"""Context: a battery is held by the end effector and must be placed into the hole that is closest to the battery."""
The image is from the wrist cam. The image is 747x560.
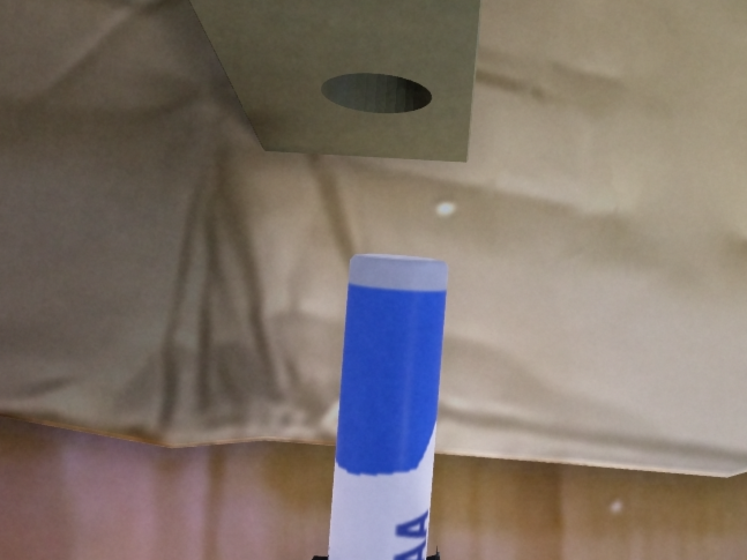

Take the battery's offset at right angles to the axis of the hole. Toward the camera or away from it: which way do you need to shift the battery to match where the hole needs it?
Away

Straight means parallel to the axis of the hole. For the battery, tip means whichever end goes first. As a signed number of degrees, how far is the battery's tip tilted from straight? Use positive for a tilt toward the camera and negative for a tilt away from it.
+14.7°

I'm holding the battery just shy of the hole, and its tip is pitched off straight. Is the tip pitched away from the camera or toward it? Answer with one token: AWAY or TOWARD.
TOWARD

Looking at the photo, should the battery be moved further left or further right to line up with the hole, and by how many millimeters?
Further left, 5.3 mm
